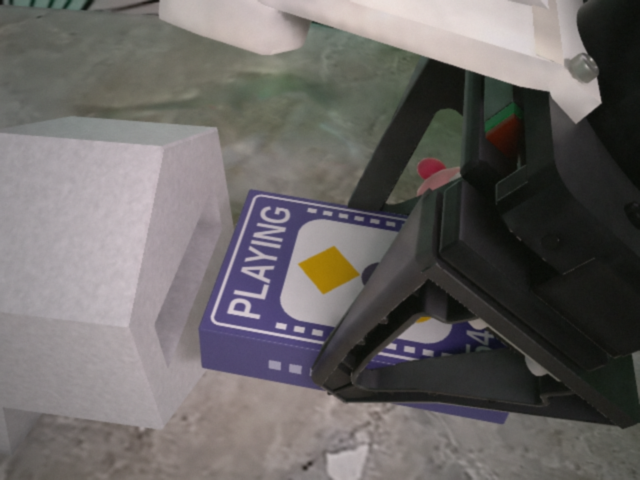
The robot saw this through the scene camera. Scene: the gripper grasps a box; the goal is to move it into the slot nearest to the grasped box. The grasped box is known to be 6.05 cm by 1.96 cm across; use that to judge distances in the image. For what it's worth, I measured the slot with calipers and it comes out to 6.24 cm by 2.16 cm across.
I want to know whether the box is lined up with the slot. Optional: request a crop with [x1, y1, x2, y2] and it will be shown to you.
[100, 100, 480, 480]
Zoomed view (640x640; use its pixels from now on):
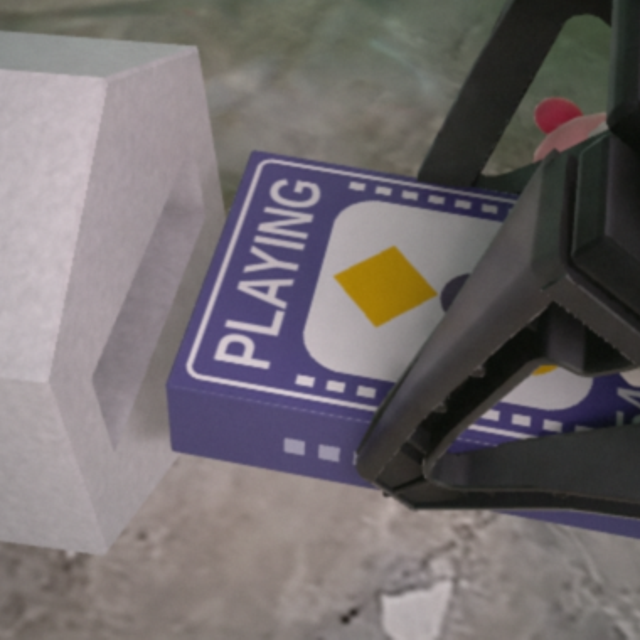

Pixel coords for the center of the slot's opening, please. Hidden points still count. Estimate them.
(155, 287)

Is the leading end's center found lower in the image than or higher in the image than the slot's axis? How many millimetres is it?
0.5 mm higher

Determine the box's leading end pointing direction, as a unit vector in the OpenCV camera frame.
[-0.98, -0.17, 0.07]

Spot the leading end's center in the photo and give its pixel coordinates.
(212, 291)

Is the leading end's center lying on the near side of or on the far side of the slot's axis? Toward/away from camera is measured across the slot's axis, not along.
Near side

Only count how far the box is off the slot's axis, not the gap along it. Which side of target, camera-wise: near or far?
Near.

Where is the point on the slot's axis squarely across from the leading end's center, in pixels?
(217, 294)

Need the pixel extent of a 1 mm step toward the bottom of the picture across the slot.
5.2

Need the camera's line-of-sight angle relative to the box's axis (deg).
79

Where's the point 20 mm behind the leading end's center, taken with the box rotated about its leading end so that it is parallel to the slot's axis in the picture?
(317, 302)

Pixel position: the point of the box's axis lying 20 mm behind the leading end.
(317, 309)

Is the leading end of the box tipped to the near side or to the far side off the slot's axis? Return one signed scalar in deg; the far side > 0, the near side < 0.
-4

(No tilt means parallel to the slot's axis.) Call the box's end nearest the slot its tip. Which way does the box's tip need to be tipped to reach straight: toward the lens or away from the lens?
Away from the lens, by 4°.

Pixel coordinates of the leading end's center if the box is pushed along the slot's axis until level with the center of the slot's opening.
(149, 284)

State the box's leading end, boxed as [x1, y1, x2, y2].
[163, 147, 251, 452]

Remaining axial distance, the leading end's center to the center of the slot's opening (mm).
12.4 mm

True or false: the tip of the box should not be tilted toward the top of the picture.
True

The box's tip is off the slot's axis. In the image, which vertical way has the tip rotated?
Up
